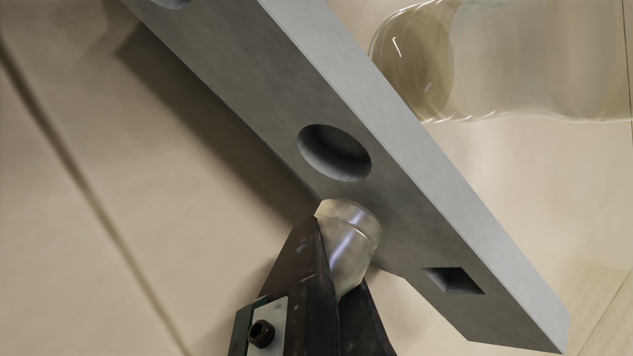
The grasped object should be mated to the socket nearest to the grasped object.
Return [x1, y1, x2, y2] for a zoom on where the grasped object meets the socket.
[270, 90, 470, 290]
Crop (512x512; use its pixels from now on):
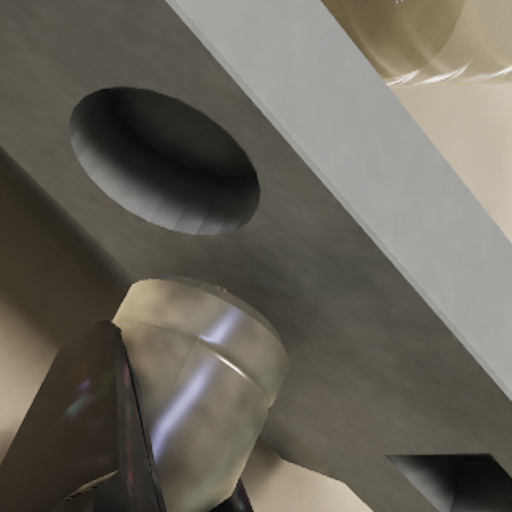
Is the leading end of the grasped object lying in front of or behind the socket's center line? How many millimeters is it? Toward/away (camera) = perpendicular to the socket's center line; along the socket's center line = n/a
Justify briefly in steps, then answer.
Leading end at (214, 316), socket at (162, 165)
Gap along the axis ≈ 7.1 mm
Pushed straight in, it lands at (236, 272)
Its miss has a component of 59.9 px away from the viewer
Scale that way ≈ 4.66 px/mm
Offset = 59.9 / 4.66 = 12.9 mm
Answer: 12.9 mm behind
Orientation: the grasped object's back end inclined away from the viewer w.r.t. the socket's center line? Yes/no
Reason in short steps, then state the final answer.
Leading end at (214, 316)
10 mm back along its center line: (178, 387)
If it were straight, that would be at (181, 384)
The difference has a component of 4.7 px away from the viewer
At about 3.72 px/mm, that's 4.7 / 3.72 = 1.3 mm
Its back end leans asin(1.3 / 10) = 7° that way, so its leading end points toward the viewer
Answer: Yes
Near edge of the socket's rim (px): (188, 104)
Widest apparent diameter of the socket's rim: 210 px
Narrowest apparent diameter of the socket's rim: 122 px
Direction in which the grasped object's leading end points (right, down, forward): [0.45, -0.79, 0.41]
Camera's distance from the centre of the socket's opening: 12.1 cm
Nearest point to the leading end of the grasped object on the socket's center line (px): (135, 210)
